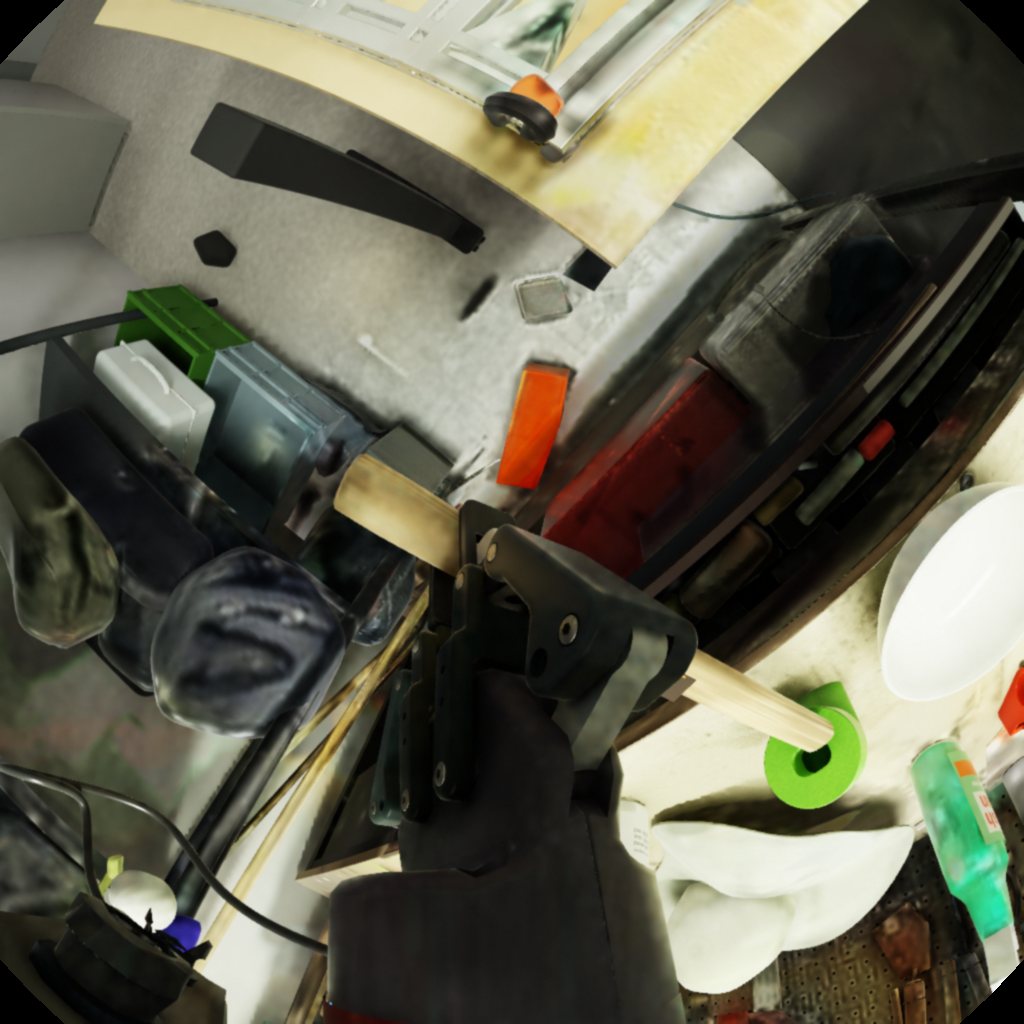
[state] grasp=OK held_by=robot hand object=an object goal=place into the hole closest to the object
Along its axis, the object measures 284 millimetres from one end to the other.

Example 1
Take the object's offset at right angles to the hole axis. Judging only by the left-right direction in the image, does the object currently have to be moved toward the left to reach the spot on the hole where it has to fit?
Yes
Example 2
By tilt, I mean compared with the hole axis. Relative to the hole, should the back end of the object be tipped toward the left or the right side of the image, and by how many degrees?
Toward the right side, 14 degrees
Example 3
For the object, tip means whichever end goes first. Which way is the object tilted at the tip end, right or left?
Right
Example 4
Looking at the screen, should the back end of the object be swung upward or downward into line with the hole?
downward
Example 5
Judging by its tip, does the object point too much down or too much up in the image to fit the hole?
down
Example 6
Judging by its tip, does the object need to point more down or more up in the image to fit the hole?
up
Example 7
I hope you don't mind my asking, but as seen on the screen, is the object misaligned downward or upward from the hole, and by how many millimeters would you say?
Upward, 12 mm
